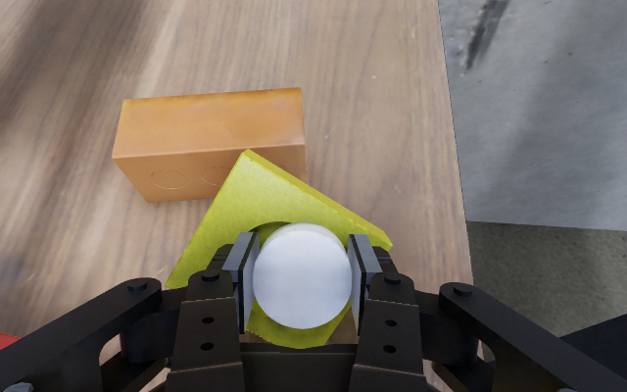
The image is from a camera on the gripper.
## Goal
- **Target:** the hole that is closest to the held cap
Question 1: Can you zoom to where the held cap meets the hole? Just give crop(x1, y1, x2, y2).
crop(150, 100, 440, 390)
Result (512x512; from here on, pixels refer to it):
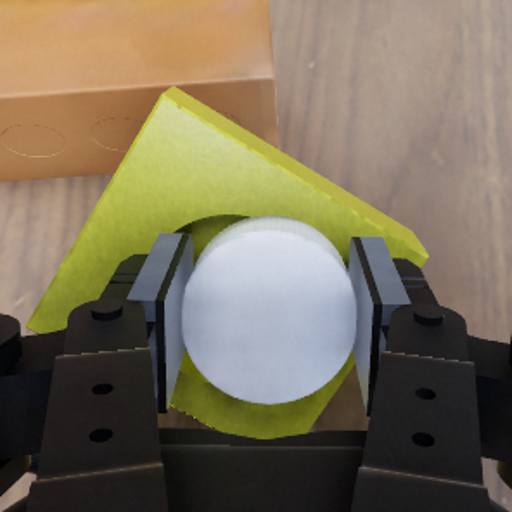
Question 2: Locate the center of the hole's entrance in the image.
[229, 301]
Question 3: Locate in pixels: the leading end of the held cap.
[270, 293]
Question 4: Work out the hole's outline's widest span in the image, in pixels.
182 px
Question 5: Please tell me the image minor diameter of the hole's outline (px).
169 px
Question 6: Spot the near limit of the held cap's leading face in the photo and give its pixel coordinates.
[275, 214]
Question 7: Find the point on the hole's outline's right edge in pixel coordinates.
[320, 306]
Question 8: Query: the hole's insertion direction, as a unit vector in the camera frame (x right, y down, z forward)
[-0.03, -0.21, 0.98]
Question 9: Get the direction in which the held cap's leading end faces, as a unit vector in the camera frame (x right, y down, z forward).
[-0.02, -0.11, 0.99]
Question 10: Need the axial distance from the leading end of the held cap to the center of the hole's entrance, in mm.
4.0 mm
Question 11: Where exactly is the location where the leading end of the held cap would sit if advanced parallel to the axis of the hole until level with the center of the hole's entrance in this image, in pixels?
[270, 287]
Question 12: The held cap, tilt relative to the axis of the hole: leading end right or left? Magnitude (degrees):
right, 1°
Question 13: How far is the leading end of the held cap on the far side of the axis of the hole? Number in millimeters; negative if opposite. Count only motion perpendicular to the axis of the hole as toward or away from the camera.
-4.2
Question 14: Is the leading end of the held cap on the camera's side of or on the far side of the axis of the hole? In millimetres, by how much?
camera's side, 4.2 mm
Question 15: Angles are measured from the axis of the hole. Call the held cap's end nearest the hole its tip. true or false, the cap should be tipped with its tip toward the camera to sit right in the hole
true
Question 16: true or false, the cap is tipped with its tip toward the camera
false
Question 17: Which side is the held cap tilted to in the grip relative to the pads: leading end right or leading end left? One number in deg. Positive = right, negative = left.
0
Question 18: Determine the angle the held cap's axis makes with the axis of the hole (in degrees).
6°
